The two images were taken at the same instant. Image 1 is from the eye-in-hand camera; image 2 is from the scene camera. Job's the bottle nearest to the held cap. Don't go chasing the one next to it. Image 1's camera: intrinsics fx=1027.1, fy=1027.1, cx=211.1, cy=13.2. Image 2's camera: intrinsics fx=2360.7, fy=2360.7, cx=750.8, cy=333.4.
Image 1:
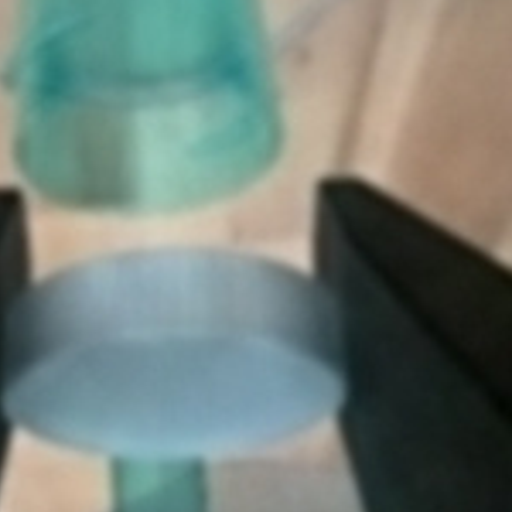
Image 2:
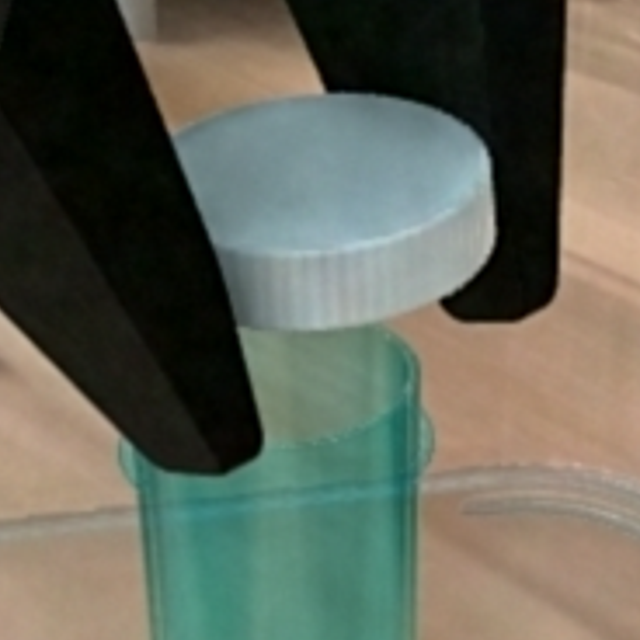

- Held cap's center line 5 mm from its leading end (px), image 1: (174, 385)
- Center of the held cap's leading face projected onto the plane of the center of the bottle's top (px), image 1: (162, 181)
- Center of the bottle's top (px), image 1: (150, 153)
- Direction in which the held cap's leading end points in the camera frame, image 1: [-0.04, -0.76, 0.65]
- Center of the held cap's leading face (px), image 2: (319, 244)
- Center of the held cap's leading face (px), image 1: (173, 323)

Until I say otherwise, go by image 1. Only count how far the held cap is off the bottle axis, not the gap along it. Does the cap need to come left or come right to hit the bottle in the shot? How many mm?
Left, 0.8 mm

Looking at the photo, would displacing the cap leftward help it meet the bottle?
Yes
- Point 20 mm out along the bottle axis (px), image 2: (266, 141)
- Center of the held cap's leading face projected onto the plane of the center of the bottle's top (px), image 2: (324, 390)

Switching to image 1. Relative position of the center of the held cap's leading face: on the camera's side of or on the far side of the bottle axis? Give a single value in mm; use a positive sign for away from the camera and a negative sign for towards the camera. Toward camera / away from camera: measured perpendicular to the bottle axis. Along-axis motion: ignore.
4.9

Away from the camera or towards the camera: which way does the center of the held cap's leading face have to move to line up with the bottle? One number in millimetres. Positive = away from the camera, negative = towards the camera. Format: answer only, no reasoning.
-4.9
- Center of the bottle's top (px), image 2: (275, 371)

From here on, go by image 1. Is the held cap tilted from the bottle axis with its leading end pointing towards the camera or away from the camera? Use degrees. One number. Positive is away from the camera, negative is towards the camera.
2

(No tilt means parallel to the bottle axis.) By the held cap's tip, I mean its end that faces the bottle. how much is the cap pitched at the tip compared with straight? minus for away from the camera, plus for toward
-2°
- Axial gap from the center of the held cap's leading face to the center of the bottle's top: 12.9 mm

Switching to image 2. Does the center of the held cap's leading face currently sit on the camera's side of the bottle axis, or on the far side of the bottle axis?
Camera's side

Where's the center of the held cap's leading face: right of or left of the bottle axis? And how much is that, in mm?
Right, 3.7 mm
